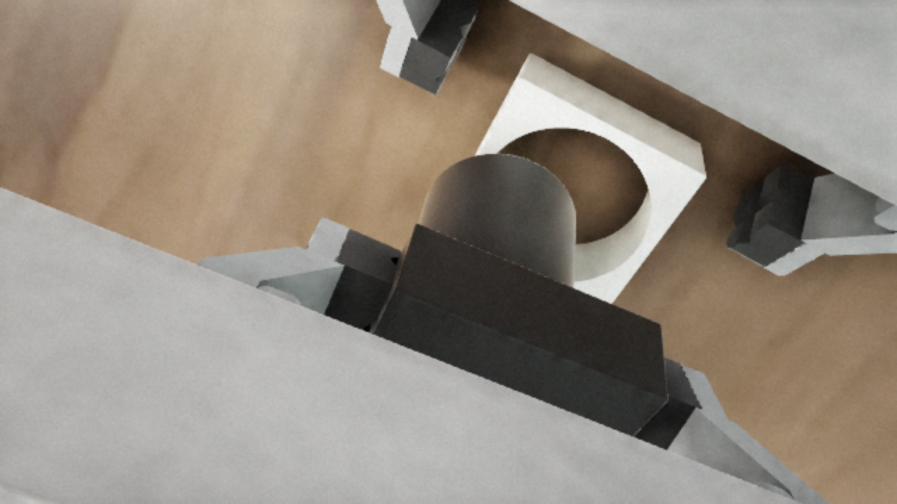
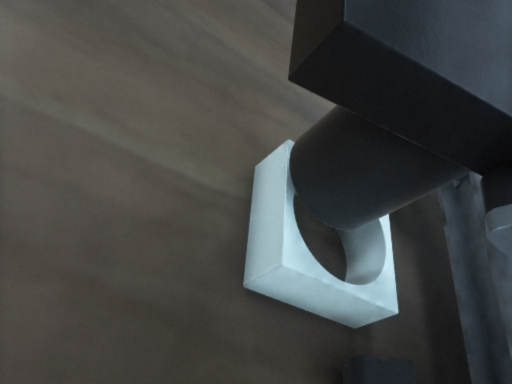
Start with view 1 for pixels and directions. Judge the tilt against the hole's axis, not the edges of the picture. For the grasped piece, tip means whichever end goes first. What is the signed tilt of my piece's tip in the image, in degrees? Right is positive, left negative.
-4.7°

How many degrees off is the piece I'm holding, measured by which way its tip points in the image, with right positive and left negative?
-4.7°

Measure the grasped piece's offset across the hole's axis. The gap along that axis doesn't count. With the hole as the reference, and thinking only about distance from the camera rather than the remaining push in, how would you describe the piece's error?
Further from the camera than the target

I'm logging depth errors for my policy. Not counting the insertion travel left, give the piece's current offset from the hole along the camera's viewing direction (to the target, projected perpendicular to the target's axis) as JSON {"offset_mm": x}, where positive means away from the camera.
{"offset_mm": 3.9}

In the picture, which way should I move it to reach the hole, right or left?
right

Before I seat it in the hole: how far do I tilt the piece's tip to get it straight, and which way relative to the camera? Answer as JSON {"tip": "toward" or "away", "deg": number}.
{"tip": "away", "deg": 7.2}

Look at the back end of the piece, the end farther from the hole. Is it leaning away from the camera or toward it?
Away

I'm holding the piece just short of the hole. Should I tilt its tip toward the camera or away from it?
Away from the camera.
